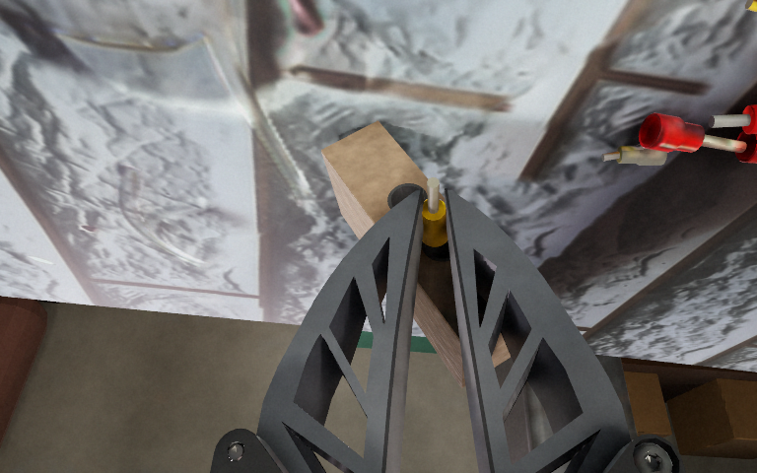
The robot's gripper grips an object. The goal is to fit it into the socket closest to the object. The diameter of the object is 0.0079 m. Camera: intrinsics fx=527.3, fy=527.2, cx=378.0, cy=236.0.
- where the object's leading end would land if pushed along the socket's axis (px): (435,238)
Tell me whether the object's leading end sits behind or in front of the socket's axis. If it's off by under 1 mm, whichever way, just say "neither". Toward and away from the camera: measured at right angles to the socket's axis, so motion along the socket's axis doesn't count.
behind
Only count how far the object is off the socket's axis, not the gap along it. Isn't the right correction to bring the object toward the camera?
Yes
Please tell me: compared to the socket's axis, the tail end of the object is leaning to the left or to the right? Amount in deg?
0°
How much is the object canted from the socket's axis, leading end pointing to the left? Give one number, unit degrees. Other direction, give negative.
0
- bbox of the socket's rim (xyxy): [424, 227, 460, 258]
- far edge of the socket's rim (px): (441,227)
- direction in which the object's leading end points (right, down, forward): [0.12, 0.39, 0.91]
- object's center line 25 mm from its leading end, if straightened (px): (430,172)
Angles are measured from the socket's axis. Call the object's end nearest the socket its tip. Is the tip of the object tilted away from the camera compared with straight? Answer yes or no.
yes
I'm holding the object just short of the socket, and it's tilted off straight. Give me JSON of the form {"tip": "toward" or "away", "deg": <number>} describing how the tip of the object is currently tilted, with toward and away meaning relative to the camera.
{"tip": "away", "deg": 9}
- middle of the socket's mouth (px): (442,242)
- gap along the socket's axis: 2.3 mm
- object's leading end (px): (434,233)
